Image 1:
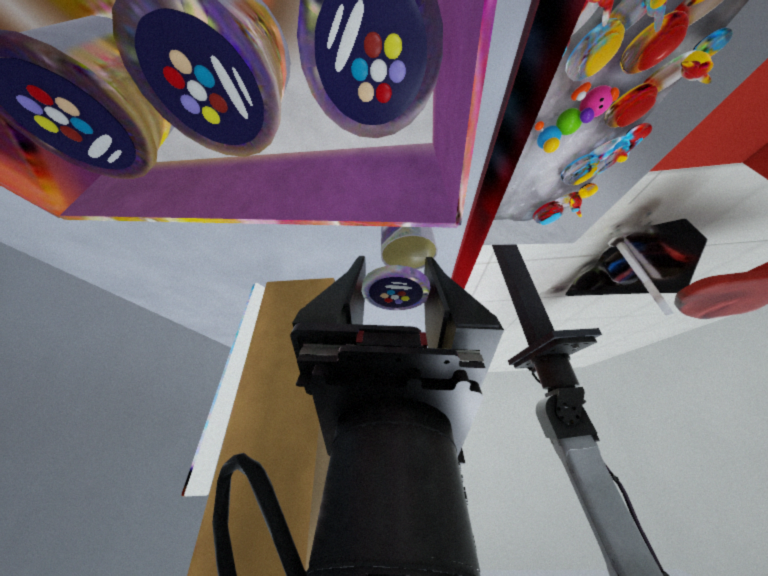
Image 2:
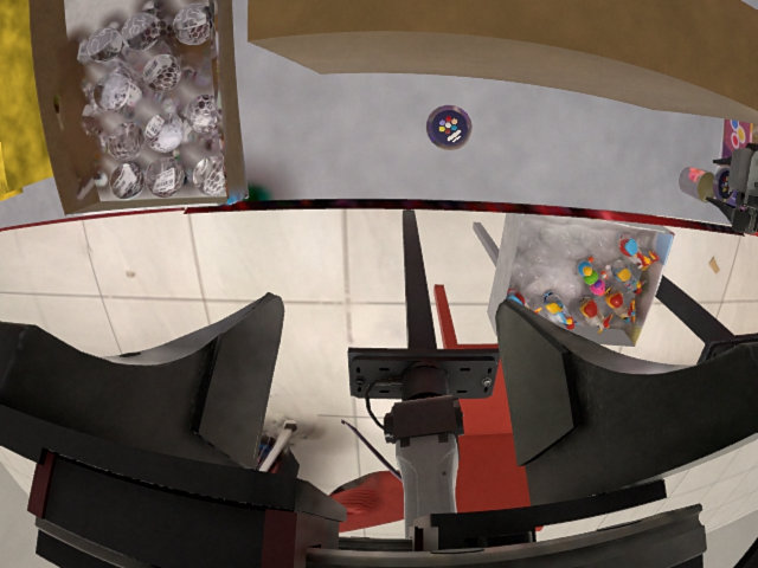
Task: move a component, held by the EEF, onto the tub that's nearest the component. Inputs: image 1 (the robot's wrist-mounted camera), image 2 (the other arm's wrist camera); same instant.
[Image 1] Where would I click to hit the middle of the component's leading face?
(395, 287)
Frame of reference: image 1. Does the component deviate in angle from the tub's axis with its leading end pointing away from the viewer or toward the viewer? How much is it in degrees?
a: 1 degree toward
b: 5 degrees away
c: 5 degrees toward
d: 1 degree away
b
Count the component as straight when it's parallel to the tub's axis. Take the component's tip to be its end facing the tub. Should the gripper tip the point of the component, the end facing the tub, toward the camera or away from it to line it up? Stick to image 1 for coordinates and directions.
Toward the camera
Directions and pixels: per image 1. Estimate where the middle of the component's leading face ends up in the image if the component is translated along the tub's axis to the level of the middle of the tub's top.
(393, 255)
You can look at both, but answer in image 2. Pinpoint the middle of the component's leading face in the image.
(723, 184)
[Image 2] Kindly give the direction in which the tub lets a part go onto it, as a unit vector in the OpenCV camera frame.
[0.04, -0.43, 0.90]
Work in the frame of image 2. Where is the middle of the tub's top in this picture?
(707, 187)
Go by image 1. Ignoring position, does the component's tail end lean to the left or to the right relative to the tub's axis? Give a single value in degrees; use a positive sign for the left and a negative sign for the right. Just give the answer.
+4
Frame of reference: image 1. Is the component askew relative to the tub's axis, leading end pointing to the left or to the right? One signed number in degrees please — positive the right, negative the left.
+4
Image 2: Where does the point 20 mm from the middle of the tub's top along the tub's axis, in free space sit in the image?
(717, 191)
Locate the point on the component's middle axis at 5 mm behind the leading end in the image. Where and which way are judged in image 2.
(726, 184)
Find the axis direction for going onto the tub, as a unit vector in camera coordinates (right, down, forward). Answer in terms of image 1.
[-0.03, -0.85, 0.52]
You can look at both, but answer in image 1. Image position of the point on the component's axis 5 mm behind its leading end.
(395, 293)
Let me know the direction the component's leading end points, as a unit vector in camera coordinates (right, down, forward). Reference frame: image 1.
[0.05, -0.81, 0.58]
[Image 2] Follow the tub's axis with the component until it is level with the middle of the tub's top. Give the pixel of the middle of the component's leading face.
(709, 179)
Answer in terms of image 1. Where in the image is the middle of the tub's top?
(409, 255)
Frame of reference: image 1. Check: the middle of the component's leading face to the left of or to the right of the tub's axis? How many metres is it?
left, 0.0119 m
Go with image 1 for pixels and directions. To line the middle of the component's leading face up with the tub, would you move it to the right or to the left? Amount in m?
right, 0.0119 m
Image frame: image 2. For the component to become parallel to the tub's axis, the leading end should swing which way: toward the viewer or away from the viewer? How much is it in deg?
away, 4 degrees
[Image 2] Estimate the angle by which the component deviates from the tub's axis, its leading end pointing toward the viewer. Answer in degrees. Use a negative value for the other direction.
+4
